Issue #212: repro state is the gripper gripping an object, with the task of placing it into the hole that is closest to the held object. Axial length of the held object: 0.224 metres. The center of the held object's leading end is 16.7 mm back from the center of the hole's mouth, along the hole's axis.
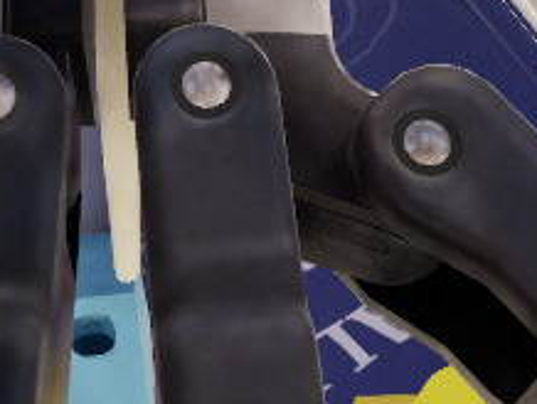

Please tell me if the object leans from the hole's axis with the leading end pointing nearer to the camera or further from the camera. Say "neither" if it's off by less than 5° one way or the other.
neither
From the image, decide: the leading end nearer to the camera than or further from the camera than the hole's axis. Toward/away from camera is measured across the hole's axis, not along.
Further
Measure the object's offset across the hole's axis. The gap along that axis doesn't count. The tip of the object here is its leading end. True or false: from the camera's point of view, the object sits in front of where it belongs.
False
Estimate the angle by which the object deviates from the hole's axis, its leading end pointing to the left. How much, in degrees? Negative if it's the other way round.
-1
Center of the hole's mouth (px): (92, 334)
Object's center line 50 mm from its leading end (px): (121, 162)
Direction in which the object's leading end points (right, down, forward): [-0.03, 0.49, 0.87]
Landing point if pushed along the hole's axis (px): (127, 302)
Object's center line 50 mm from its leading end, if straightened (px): (128, 170)
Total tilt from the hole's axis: 2°
